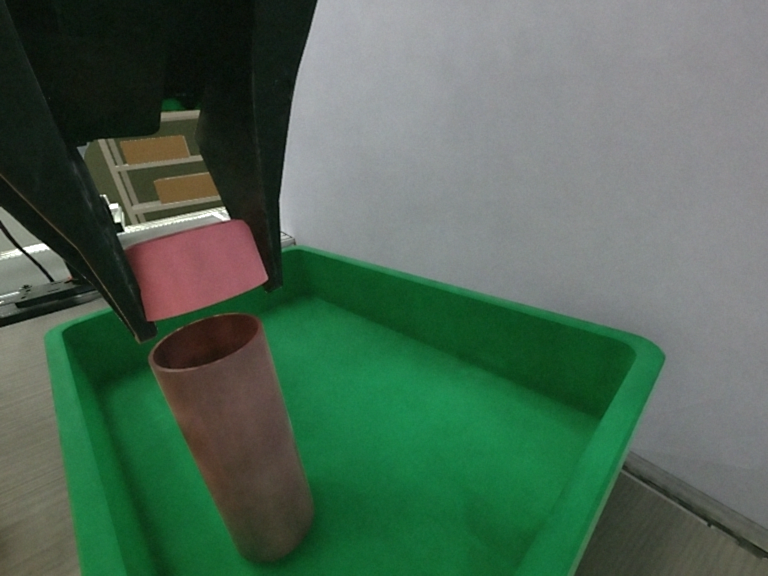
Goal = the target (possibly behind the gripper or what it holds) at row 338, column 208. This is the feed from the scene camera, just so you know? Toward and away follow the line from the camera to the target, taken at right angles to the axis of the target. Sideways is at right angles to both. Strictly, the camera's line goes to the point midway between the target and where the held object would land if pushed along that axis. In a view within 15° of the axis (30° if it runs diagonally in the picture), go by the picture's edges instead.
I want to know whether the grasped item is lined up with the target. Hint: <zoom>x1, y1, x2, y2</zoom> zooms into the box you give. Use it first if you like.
<zoom>80, 180, 320, 420</zoom>
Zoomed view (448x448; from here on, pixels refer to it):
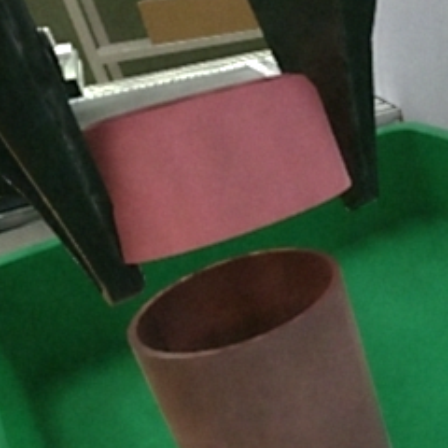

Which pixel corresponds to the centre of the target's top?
(239,295)

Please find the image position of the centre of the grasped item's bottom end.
(242,218)

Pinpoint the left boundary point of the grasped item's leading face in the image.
(120,260)

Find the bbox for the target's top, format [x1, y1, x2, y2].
[127, 247, 339, 358]

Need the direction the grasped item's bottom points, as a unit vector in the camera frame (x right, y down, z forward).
[0.27, 0.94, 0.23]

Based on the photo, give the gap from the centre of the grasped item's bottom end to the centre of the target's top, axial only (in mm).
16.0

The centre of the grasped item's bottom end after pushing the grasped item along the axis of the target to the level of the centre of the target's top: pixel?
(266,285)

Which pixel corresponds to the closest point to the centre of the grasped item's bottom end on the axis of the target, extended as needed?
(214,227)

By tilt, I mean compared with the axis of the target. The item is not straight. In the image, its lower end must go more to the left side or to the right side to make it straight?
left

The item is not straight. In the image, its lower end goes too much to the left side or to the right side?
right

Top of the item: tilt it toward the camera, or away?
Toward

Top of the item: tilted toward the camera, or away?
Away
